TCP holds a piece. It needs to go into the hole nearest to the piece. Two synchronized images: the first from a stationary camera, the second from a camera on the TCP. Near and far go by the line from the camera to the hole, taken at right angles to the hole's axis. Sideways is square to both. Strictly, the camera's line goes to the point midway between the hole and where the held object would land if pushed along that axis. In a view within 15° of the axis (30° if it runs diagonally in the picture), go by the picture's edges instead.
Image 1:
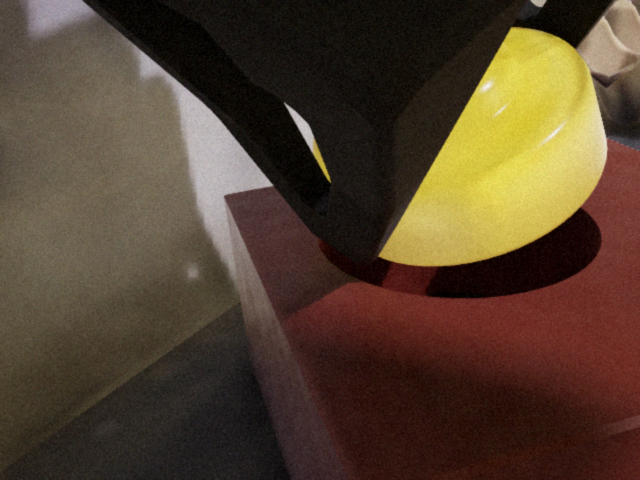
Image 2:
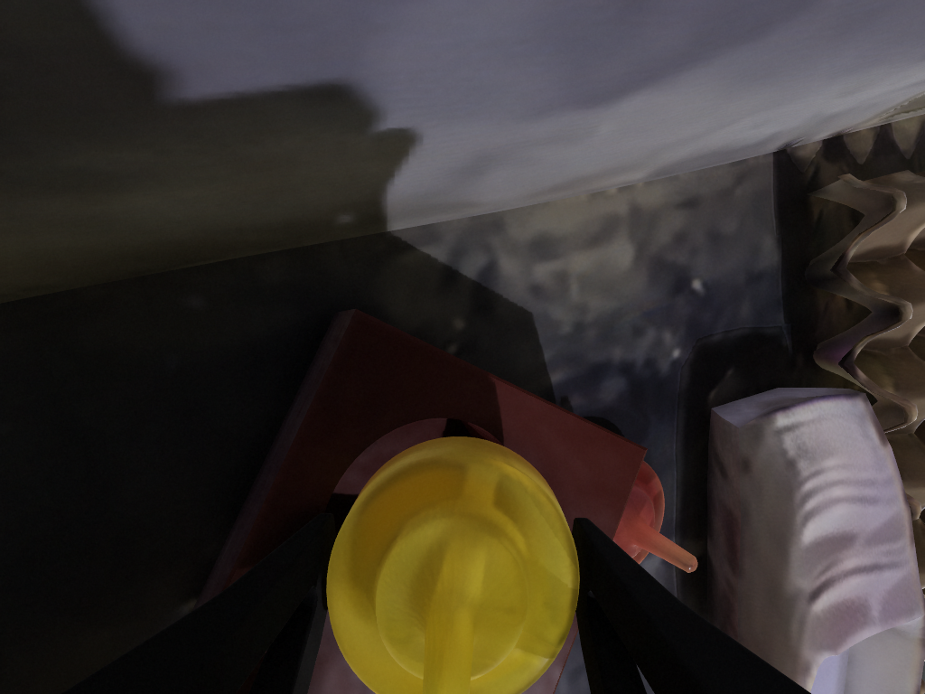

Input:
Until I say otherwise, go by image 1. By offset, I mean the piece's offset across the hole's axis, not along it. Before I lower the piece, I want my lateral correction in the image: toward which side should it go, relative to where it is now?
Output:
The left.
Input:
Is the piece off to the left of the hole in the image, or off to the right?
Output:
It's off to the right.
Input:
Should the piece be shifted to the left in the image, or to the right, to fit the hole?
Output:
It should be shifted to the left.
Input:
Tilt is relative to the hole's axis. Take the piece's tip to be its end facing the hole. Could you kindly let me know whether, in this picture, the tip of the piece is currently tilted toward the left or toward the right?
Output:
The tip is tilted toward the right.
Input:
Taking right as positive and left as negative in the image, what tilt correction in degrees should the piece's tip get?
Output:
-15.3°
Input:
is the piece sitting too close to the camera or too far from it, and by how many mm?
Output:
too far from the camera, 1.4 mm
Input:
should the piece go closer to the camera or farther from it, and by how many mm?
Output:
closer to the camera, 1.4 mm
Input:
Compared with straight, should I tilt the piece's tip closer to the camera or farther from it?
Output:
Closer to the camera.
